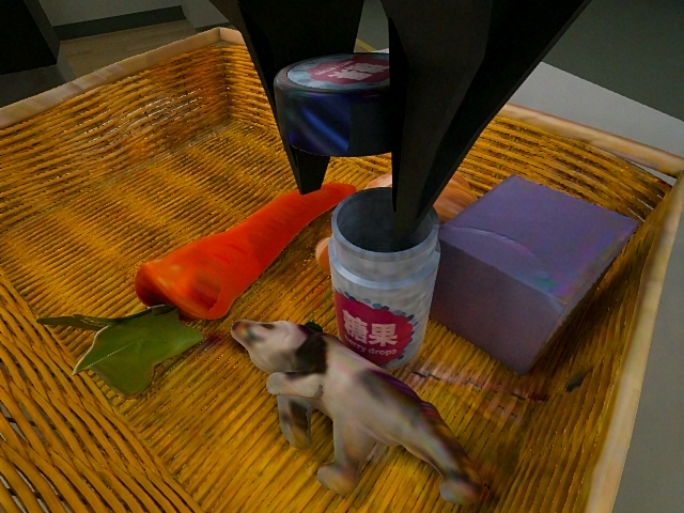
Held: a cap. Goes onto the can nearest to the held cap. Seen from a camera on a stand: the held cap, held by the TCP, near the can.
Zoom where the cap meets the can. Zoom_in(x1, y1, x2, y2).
zoom_in(220, 10, 540, 330)
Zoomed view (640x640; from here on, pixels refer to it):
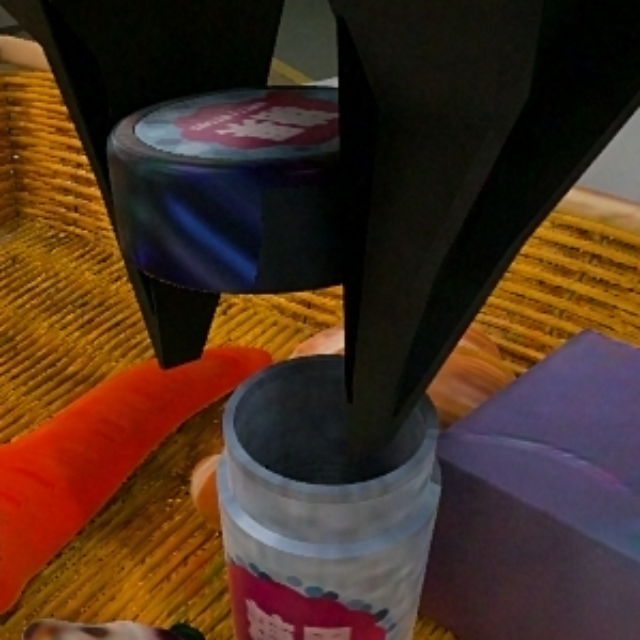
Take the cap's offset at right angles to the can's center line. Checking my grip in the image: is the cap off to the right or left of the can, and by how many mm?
Left, 10.5 mm
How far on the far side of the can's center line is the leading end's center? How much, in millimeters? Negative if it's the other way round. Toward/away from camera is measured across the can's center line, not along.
9.6
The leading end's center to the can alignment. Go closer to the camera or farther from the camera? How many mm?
9.6 mm closer
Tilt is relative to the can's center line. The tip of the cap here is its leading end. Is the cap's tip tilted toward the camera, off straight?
Yes.
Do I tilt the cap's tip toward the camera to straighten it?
No.
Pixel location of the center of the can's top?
(329, 417)
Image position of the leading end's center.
(269, 231)
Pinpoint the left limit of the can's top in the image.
(221, 417)
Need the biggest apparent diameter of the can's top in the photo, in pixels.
216
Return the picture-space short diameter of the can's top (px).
139
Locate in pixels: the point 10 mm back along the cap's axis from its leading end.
(267, 168)
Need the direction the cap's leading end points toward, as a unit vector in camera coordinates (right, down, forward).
[0.05, 0.77, 0.63]
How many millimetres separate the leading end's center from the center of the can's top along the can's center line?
32.3 mm
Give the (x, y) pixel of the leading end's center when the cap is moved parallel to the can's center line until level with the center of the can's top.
(274, 385)
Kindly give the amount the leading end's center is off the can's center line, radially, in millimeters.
14.2
